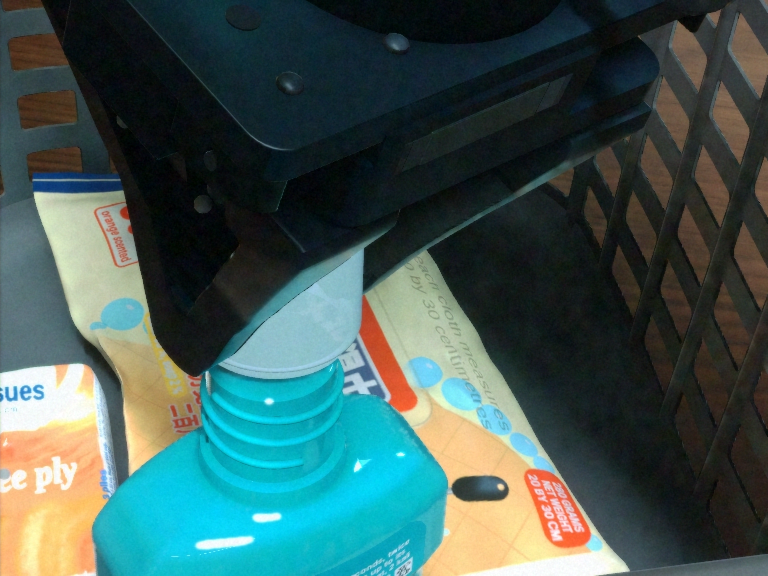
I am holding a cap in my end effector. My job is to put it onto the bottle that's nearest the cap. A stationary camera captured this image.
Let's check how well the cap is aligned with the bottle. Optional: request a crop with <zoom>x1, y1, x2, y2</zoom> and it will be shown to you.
<zoom>150, 170, 430, 450</zoom>
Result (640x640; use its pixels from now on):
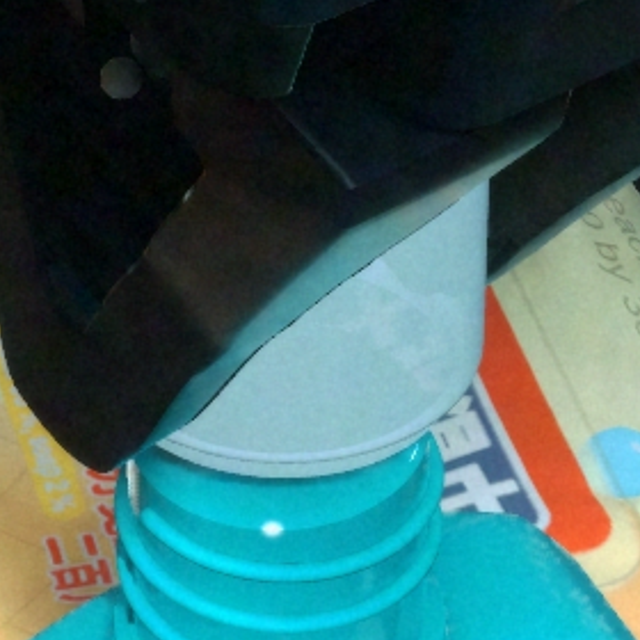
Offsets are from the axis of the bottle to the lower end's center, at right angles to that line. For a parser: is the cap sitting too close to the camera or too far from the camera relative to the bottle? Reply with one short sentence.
It is too far from the camera.
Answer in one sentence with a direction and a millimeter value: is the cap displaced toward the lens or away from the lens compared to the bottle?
It is displaced 2.6 mm away from the lens.
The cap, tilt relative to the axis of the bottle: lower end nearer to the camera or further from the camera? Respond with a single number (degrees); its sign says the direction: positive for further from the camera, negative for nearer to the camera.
-5
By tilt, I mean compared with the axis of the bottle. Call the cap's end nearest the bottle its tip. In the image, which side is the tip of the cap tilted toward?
Left
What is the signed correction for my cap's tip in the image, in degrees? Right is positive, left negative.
2°
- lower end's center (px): [280, 367]
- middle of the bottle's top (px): [278, 413]
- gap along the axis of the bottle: 3.0 mm
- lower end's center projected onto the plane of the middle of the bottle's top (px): [281, 393]
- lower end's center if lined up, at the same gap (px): [277, 388]
